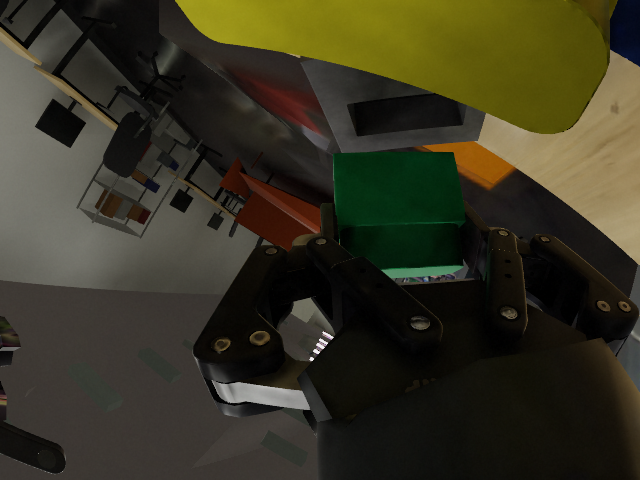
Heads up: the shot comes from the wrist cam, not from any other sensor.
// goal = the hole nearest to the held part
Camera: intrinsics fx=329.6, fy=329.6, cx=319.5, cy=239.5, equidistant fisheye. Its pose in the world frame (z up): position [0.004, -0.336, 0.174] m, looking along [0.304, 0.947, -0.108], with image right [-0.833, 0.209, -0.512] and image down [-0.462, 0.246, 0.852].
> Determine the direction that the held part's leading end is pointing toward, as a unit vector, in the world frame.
[0.55, 0.01, -0.83]

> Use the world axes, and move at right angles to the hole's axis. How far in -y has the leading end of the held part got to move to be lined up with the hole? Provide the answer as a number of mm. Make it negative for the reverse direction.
8.9

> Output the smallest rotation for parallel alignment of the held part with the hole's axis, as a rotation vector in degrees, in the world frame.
[-1, 0, 0]

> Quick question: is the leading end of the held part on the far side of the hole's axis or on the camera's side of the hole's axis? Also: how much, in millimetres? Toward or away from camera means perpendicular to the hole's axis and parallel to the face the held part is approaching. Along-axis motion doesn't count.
7.7 mm to the far side

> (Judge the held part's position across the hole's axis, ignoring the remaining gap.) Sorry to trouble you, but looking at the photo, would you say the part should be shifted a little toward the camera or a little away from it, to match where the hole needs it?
toward

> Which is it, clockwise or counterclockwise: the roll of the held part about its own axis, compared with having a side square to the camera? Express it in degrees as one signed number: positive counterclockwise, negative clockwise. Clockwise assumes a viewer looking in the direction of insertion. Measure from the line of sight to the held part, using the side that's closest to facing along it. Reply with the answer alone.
-12

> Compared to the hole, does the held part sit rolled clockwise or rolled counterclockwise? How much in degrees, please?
13 deg clockwise

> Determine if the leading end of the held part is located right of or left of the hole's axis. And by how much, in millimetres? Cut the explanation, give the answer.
14.4 mm left

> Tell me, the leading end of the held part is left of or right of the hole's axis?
left

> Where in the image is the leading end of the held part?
[391, 166]

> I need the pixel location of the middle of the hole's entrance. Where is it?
[409, 114]

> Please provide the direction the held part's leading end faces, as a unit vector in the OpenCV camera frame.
[-0.03, -0.96, 0.27]

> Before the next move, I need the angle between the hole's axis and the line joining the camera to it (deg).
55

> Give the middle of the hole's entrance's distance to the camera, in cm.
18.8 cm

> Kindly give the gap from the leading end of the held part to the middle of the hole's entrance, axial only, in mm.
27.0

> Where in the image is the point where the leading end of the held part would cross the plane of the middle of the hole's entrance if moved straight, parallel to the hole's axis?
[385, 125]

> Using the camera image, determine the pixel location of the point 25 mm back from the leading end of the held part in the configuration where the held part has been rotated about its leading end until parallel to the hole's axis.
[396, 209]
